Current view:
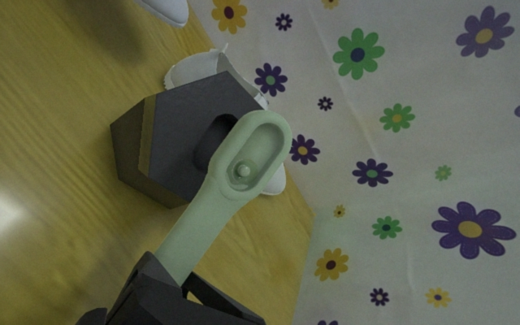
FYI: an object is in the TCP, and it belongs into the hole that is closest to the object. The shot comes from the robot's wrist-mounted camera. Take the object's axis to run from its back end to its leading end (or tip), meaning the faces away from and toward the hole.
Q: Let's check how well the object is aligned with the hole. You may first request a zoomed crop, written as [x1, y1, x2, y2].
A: [190, 90, 330, 230]
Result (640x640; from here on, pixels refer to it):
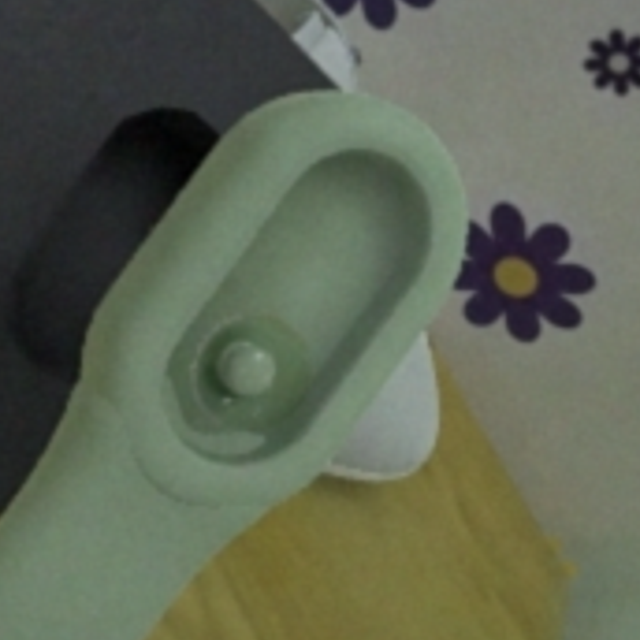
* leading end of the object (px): (221, 268)
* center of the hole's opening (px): (130, 246)
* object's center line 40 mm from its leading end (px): (298, 309)
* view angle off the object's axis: 18°
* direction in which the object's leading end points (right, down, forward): [-0.35, -0.20, 0.92]
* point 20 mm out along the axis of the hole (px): (179, 255)
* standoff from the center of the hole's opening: 27.7 mm
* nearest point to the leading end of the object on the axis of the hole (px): (200, 259)
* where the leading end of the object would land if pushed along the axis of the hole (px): (150, 254)
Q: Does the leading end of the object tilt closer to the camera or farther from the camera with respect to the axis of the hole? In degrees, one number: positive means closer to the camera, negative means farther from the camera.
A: -13
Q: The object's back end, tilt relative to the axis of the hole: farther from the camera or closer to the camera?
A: closer
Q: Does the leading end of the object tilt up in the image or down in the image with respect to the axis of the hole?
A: up
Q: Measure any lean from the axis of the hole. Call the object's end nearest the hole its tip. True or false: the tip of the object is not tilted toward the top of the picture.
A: False
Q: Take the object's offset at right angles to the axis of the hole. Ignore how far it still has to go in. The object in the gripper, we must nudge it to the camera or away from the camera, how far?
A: To the camera, 4.3 mm.
